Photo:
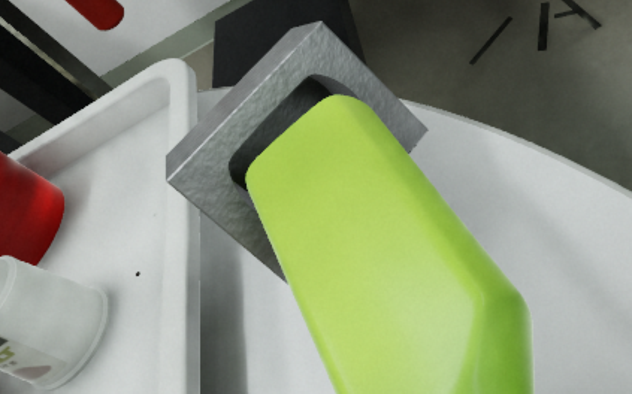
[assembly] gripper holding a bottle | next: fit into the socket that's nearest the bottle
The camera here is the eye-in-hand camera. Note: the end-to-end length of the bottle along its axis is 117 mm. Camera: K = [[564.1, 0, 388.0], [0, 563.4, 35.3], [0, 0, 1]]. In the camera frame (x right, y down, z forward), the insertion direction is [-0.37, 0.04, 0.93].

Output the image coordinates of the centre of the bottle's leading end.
(314, 152)
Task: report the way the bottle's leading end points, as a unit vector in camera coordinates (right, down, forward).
[-0.46, -0.44, 0.77]
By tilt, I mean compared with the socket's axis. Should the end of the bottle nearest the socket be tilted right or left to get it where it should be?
right
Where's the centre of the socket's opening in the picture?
(305, 148)
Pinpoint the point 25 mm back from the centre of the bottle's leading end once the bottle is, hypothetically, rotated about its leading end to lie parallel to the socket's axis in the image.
(336, 166)
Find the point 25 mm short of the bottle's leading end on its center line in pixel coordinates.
(346, 205)
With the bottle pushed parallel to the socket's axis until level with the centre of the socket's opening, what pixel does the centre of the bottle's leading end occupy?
(307, 148)
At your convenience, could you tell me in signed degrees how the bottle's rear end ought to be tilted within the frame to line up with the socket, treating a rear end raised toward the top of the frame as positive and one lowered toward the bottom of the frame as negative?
+28°
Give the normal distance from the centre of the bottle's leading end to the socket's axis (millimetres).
0.7
